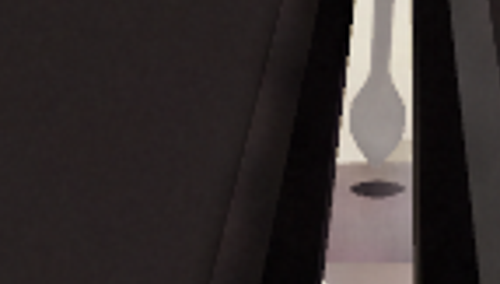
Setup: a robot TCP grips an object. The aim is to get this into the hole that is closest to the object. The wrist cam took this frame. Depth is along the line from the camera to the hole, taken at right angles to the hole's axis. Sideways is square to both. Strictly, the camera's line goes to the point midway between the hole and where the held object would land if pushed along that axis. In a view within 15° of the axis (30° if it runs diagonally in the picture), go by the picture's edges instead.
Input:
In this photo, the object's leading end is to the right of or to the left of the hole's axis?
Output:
right

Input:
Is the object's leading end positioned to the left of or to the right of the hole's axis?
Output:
right

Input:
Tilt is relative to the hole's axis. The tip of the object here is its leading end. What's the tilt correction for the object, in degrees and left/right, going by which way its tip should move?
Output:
12.4° right

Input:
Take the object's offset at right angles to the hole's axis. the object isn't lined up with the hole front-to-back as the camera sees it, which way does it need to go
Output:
forward, toward the camera

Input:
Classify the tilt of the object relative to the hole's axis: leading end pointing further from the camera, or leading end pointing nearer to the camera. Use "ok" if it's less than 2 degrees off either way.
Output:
nearer

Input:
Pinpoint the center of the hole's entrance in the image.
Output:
(377, 189)

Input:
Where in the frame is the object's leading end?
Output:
(375, 166)

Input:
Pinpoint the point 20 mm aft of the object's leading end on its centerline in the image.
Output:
(379, 75)

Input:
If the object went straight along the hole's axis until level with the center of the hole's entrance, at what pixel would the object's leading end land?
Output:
(378, 176)

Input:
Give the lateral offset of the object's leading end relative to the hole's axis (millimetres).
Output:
2

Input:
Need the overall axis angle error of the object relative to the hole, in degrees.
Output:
13.1
